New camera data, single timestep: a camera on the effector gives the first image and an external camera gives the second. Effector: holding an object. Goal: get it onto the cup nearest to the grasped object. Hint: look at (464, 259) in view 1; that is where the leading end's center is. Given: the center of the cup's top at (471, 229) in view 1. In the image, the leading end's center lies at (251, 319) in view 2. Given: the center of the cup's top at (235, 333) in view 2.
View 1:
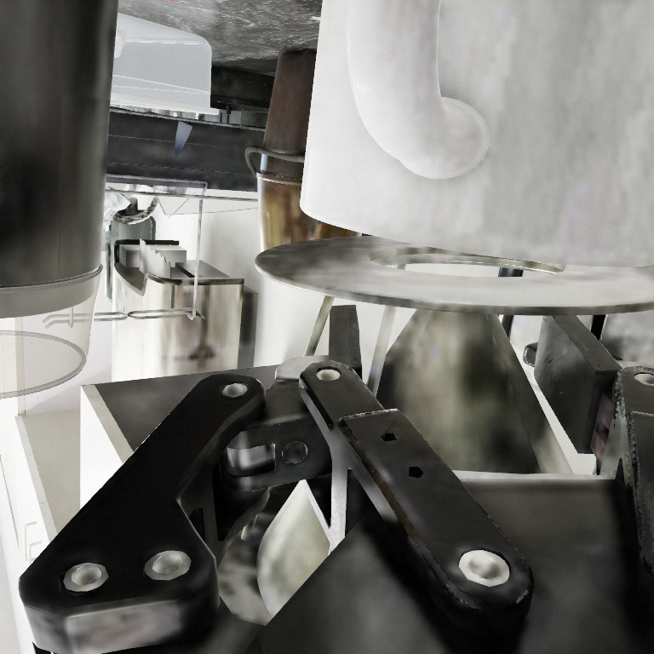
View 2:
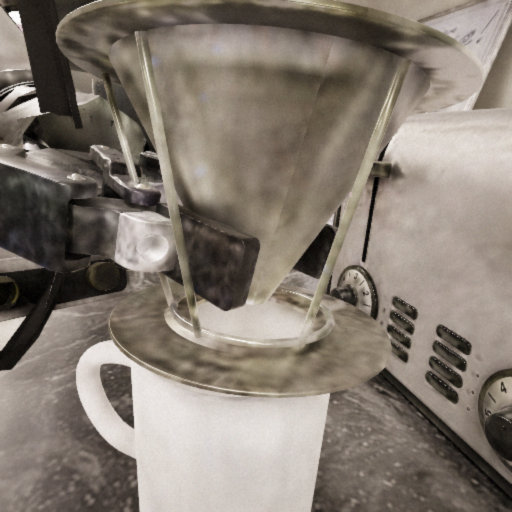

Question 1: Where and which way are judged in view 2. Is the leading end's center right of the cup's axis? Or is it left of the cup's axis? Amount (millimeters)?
right, 6 mm
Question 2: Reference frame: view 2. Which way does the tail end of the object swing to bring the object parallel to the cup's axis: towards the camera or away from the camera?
towards
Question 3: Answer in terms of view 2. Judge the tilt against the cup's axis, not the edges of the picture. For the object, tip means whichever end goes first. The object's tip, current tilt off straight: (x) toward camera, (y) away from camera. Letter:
x
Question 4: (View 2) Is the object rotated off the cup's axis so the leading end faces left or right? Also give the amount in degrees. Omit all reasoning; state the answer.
left, 2°
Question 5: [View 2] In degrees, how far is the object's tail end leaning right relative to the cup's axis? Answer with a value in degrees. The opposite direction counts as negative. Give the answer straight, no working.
2
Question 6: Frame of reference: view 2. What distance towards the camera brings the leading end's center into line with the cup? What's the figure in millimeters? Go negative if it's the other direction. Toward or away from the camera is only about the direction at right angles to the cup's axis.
-3
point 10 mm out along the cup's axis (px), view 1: (464, 272)
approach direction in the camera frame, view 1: [0.11, -0.95, -0.29]
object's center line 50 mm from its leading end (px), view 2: (265, 185)
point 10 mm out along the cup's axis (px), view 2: (236, 309)
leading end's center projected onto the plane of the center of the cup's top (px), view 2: (250, 337)
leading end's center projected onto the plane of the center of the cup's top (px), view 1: (471, 226)
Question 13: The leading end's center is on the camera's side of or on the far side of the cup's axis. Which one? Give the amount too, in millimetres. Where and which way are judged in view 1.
far side, 7 mm
